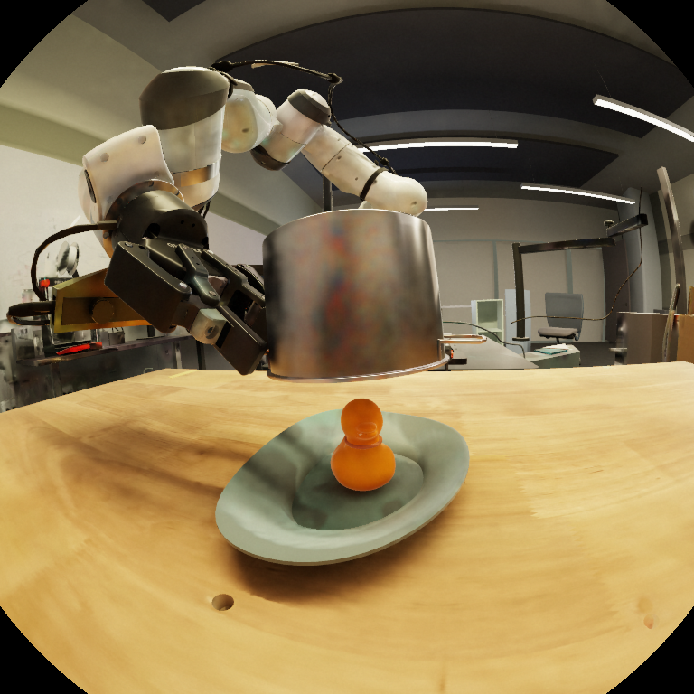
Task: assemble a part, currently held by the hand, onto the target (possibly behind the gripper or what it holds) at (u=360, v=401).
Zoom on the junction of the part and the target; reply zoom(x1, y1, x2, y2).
zoom(220, 210, 490, 480)
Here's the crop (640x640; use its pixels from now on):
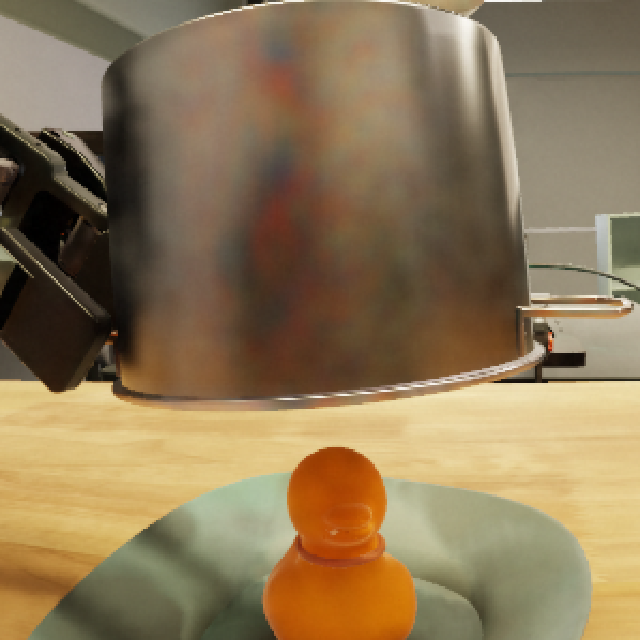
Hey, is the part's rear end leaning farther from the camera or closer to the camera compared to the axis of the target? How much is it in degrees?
farther, 3°
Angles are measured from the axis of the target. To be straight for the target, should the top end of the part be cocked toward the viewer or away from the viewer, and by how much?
Toward the viewer, 3°
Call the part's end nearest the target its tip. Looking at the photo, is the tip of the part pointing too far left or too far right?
It's pointing too far right.
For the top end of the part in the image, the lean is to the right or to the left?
left
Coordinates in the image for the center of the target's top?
(333, 453)
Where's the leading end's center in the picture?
(327, 369)
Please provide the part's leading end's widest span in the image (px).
433 px
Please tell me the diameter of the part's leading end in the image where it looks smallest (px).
60 px
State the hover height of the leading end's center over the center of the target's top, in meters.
0.020 m
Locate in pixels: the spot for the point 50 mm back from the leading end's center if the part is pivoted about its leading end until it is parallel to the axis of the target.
(317, 145)
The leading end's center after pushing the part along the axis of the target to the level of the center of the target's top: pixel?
(331, 453)
